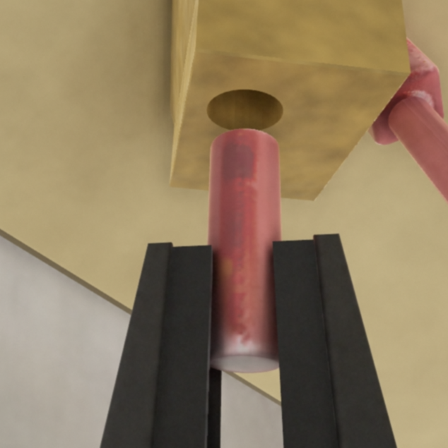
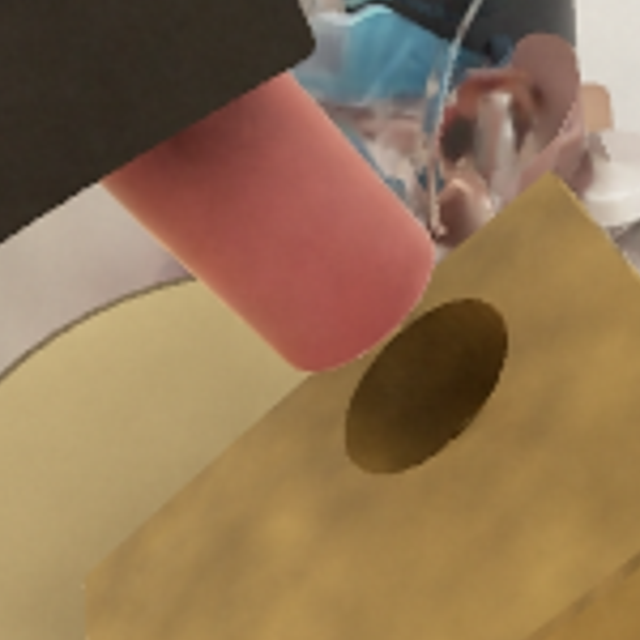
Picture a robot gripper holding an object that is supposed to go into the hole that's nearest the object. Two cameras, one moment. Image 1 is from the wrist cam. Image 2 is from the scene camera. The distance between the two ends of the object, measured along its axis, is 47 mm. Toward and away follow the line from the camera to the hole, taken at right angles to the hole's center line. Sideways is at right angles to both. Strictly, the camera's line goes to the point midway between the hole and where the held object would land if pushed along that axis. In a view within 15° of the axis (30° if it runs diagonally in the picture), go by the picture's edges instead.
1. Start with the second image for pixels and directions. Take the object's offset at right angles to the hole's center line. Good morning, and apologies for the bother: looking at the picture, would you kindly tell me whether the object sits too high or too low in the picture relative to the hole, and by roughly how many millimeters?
Too high, by 1.7 mm
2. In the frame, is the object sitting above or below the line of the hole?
Above
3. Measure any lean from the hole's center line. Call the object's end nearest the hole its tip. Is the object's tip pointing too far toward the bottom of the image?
Yes
